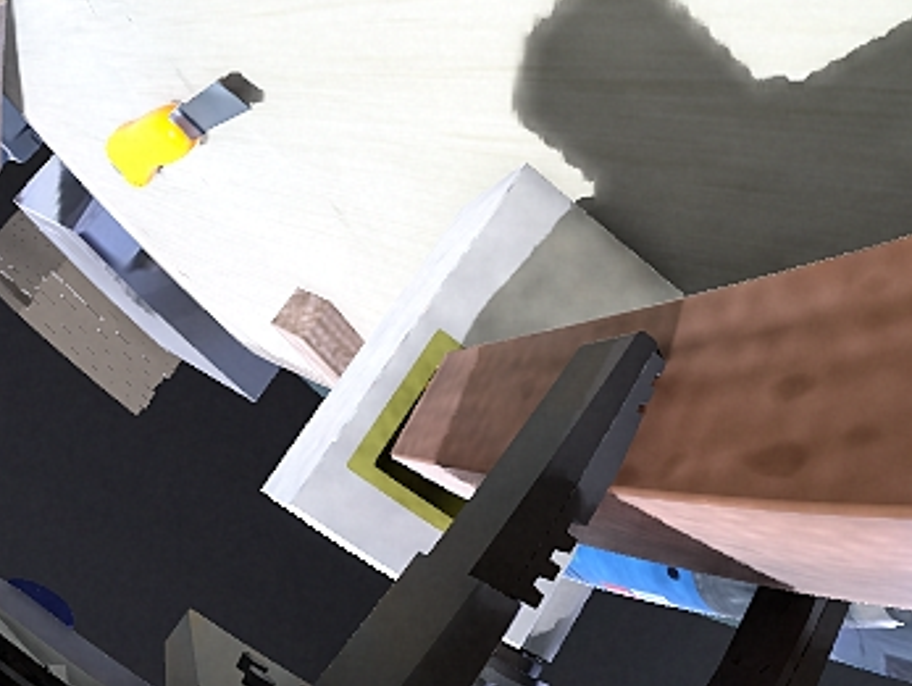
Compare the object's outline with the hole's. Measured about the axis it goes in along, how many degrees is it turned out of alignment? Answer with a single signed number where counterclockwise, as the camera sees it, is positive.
+5 degrees

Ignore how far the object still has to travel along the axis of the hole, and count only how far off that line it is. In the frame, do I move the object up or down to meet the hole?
down

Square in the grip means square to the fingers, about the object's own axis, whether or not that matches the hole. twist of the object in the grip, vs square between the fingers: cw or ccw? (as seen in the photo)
ccw
